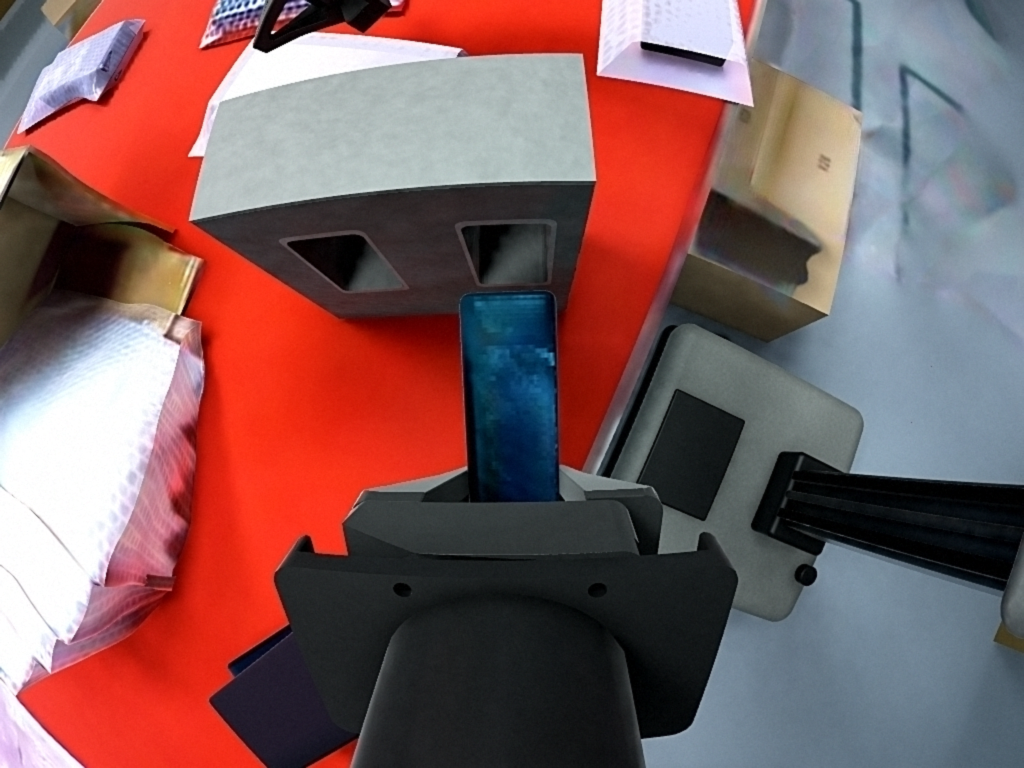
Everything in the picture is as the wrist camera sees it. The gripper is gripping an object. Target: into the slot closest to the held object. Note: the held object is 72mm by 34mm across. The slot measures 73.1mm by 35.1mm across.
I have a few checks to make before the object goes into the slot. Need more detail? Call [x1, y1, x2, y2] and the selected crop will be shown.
[230, 70, 760, 600]
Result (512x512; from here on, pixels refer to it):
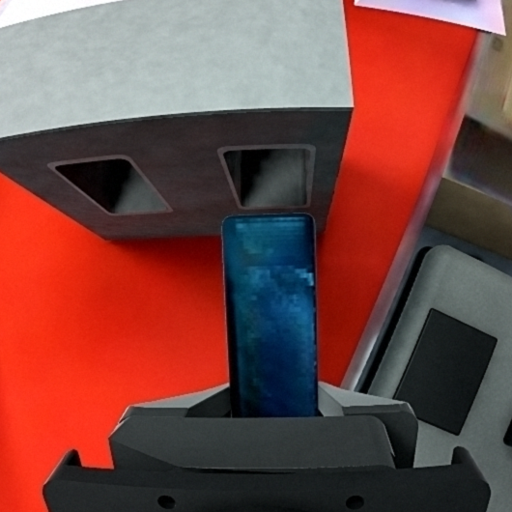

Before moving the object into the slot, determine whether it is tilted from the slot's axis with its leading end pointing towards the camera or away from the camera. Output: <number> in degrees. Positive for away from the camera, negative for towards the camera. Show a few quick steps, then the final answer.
If it were straight, the object would be seen about 73° from end-on
It's seen about 88° from end-on
Its rear end leans 88 - 73 = 15° away from the camera, so its leading end points towards the camera
Answer: -15

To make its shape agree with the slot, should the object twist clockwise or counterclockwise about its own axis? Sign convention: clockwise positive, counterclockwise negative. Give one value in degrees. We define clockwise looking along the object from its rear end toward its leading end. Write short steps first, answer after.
Across its leading end, its midline runs from (233, 217) to (308, 215)
Matched to the slot, that would run from (233, 217) to (308, 215)
So it's rolled about 0°
Answer: 0

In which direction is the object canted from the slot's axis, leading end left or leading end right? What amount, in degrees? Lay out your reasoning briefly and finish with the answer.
Leading end at (271, 216)
50 mm back along its center line: (274, 330)
If it were straight, that would be at (272, 333)
The difference has a component of 2.5 px right
At about 2.35 px/mm, that's 2.5 / 2.35 = 1.1 mm
Its rear end leans asin(1.1 / 50) = 1° that way, so its leading end points left
Answer: 1° left

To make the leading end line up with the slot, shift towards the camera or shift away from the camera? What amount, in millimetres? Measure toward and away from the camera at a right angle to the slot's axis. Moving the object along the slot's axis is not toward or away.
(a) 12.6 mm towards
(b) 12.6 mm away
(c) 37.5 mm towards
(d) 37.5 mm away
b

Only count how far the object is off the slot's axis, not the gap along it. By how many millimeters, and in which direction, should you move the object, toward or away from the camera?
12.6 mm away from the camera

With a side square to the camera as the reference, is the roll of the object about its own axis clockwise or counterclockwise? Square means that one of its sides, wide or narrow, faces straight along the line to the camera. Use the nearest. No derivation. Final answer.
Counterclockwise

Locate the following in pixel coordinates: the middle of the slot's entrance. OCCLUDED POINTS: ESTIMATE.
(270, 182)

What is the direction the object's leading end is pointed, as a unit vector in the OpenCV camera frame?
[-0.03, -0.99, -0.15]

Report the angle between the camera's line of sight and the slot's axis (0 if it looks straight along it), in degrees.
69

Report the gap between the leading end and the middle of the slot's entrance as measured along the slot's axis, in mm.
20.6

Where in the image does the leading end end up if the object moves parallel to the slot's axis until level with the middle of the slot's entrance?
(270, 171)

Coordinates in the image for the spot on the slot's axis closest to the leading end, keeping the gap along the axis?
(271, 224)
